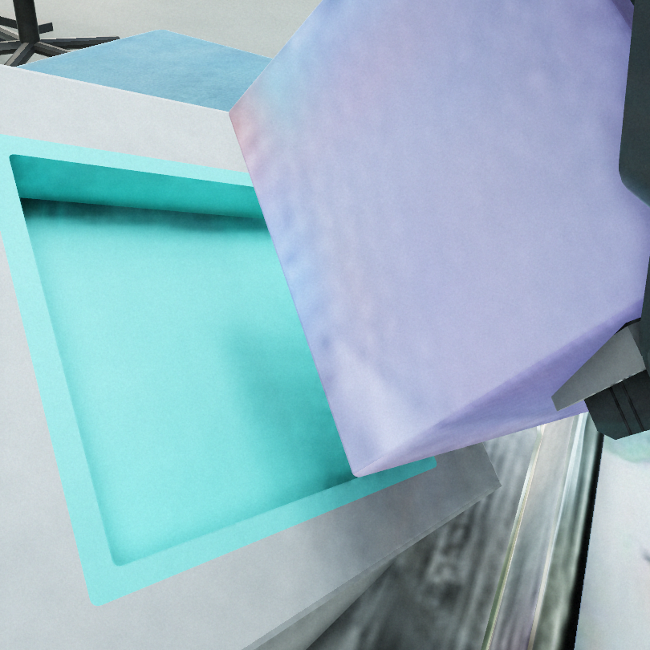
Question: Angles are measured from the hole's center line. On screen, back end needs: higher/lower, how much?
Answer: Lower, 4°

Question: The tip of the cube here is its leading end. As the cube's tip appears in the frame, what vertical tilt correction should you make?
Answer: Tip tilted up

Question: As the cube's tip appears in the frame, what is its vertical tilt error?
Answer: Tip tilted down

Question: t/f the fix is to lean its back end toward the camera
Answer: false

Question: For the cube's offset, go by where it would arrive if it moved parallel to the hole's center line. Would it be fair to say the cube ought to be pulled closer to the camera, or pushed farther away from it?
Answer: pulled

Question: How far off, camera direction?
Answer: 15.8 mm too far from the camera.

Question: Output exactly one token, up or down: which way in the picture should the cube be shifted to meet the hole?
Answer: up

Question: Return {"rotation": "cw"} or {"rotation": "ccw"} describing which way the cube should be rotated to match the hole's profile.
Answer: {"rotation": "ccw"}
